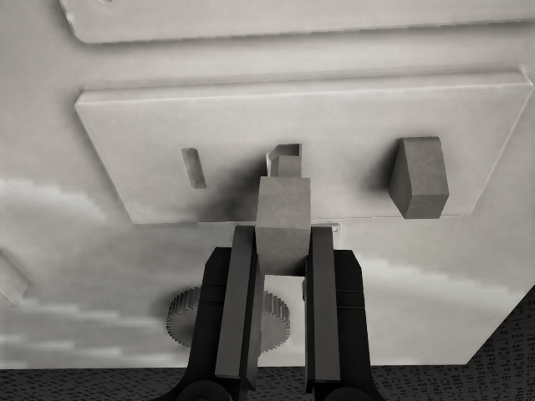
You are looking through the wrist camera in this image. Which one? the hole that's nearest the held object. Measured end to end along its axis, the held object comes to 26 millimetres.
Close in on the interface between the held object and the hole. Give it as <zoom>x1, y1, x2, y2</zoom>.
<zoom>160, 110, 340, 290</zoom>
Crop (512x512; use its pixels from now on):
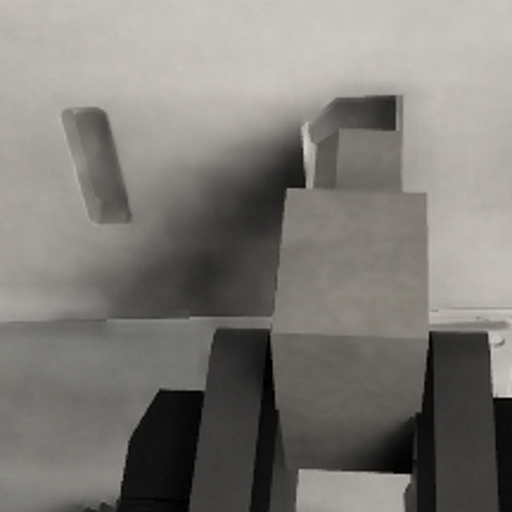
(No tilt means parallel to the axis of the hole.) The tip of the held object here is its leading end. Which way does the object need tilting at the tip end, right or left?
Left
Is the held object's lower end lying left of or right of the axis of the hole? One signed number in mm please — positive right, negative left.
0.5
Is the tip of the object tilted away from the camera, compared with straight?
No
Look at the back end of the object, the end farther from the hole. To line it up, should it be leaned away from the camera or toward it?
Toward it
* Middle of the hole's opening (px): (353, 167)
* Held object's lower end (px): (358, 190)
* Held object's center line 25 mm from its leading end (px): (348, 401)
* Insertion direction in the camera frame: [0.01, -0.74, 0.68]
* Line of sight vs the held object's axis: 46°
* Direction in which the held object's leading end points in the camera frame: [0.06, -0.76, 0.65]
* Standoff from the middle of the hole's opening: 5.8 mm
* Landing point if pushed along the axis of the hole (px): (357, 151)
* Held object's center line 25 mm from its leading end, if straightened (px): (364, 395)
